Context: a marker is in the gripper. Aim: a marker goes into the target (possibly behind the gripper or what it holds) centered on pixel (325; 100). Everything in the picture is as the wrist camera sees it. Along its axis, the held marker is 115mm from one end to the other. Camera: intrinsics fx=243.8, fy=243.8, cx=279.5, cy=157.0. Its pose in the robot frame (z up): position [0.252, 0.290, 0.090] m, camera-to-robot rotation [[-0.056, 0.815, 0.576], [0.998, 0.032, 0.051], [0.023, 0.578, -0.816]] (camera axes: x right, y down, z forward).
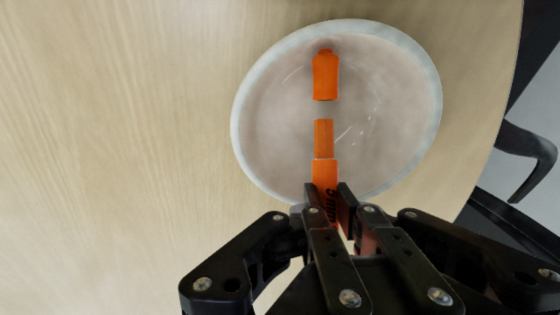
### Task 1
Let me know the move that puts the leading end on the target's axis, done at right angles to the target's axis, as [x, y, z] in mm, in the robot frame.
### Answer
[1.9, 2.0, -4.1]
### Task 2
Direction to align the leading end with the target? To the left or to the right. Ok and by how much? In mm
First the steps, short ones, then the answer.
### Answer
Leading end at (323, 120), target at (325, 100)
Gap along the axis ≈ 13.5 mm
Pushed straight in, it lands at (323, 99)
Its miss has a component of 1.4 px to the left
Scale that way ≈ 1.49 px/mm
Offset = 1.4 / 1.49 = 0.9 mm
So: right, 0.9 mm
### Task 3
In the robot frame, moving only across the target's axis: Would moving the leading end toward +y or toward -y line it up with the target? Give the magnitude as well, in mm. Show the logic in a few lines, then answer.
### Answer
Move to the right ≈ 0.9 mm, along [-0.16, 0.97, 0.17]
Move further from the camera ≈ 4.9 mm, along [0.42, 0.22, -0.88]
y: 0.9 × 0.97 + 4.9 × 0.22 = 2.0 mm
So: +y, 2.0 mm
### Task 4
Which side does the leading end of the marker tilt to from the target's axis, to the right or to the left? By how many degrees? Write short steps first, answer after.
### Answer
Leading end at (323, 120)
50 mm back along its center line: (325, 193)
If it were straight, that would be at (323, 190)
The difference has a component of 1.1 px to the right
At about 1.46 px/mm, that's 1.1 / 1.46 = 0.8 mm
Its back end leans asin(0.8 / 50) = 1° that way, so its leading end points to the left
So: left, 1°
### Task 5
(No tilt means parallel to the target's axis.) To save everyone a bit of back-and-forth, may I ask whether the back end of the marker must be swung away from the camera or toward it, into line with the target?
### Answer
Away
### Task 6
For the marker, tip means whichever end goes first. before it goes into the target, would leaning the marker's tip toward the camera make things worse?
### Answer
no
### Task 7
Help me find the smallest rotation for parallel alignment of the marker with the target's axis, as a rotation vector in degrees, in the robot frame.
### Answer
[-1, 8, 1]
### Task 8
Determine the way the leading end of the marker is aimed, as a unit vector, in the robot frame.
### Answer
[-0.82, -0.05, -0.57]
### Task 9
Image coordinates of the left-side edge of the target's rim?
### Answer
(314, 100)
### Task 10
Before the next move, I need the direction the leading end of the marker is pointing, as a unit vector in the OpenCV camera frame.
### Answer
[-0.02, -1.00, -0.01]
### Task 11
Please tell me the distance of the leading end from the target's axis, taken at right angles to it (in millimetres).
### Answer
4.9 mm
